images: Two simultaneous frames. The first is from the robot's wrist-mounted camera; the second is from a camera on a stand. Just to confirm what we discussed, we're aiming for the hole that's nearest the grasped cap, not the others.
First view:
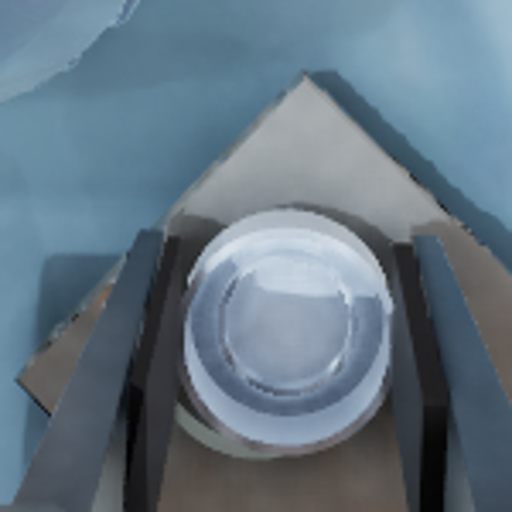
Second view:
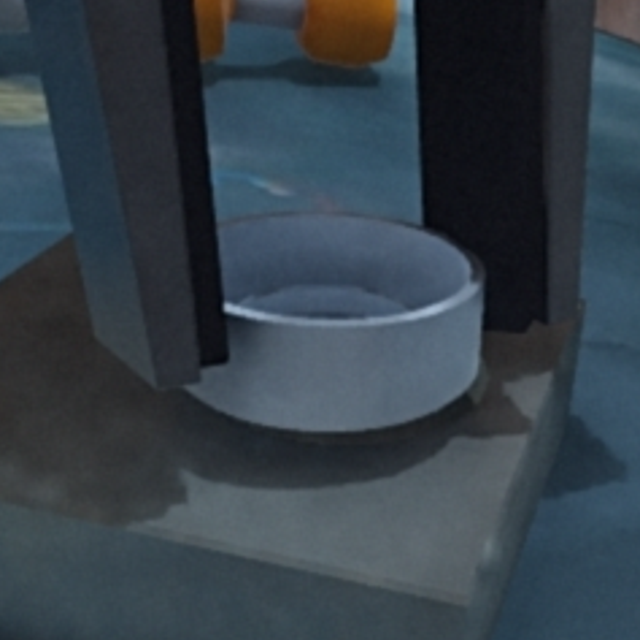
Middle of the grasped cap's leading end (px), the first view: [287, 314]
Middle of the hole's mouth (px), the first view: [257, 346]
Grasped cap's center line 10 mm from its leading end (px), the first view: [286, 336]
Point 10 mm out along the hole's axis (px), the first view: [256, 366]
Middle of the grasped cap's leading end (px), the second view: [327, 362]
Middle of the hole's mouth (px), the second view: [340, 364]
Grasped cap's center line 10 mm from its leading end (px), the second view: [327, 279]
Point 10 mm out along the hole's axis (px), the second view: [343, 289]
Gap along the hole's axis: 5 mm
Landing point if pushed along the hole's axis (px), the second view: [326, 397]
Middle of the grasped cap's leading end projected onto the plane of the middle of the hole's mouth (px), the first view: [287, 306]
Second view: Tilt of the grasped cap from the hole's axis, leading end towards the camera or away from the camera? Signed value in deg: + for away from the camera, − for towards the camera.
-3
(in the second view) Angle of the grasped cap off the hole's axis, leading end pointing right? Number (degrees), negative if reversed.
1
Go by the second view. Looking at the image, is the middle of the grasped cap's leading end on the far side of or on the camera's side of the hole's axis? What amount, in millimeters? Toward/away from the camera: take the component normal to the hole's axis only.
Camera's side, 8 mm
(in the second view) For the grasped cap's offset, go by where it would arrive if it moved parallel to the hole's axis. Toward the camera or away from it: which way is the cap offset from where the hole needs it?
Toward
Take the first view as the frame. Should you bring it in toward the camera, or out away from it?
Out away from it
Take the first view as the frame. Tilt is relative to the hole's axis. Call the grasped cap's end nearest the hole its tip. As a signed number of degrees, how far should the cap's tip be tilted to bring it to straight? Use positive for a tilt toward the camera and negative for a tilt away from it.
-4°
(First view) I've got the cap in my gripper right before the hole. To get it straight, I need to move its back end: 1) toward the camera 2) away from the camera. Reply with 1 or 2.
1
